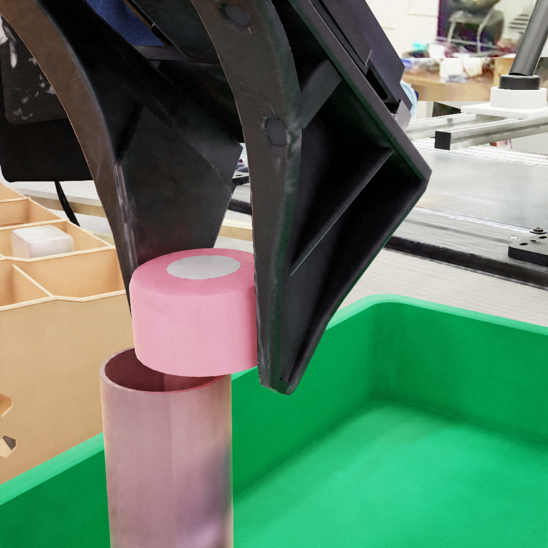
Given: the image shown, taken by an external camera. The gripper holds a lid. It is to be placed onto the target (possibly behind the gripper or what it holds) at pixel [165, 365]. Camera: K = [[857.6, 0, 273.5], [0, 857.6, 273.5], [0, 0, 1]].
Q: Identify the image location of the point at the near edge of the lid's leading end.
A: [211, 376]

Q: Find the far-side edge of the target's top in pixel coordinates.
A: [166, 341]

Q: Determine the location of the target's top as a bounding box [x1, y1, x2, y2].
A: [99, 341, 231, 394]

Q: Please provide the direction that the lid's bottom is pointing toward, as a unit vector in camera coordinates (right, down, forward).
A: [0.03, 0.94, 0.33]

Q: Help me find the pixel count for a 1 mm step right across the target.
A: 3.2

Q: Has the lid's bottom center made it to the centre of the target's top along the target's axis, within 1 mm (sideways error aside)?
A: no

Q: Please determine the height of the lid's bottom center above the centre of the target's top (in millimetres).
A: 10 mm

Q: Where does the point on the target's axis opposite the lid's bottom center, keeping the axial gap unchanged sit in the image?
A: [164, 335]

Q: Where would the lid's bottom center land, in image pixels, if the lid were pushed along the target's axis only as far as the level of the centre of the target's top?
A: [209, 375]

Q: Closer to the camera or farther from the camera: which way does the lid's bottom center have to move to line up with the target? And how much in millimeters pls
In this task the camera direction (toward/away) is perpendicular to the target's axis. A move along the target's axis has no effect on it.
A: farther, 9 mm

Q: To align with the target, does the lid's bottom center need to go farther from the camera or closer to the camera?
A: farther
